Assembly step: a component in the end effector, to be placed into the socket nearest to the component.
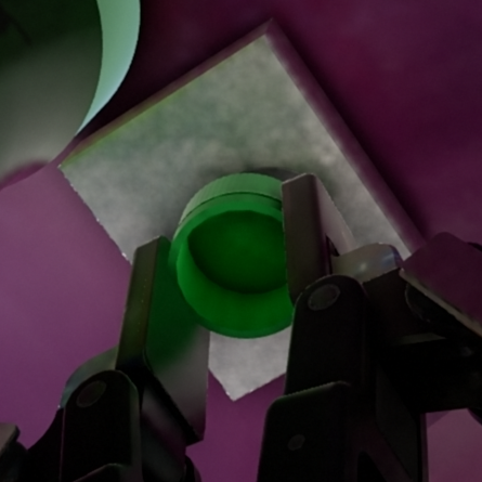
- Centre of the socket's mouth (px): (272, 233)
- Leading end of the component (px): (249, 234)
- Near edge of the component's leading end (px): (267, 173)
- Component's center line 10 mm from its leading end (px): (245, 256)
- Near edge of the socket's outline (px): (291, 169)
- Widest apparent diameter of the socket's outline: 142 px
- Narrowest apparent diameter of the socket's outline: 129 px
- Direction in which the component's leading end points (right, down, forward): [0.05, -0.29, 0.96]
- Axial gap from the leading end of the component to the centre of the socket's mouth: 2.9 mm
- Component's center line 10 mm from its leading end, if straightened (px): (243, 255)
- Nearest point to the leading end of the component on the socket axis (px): (270, 239)
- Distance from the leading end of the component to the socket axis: 4.5 mm
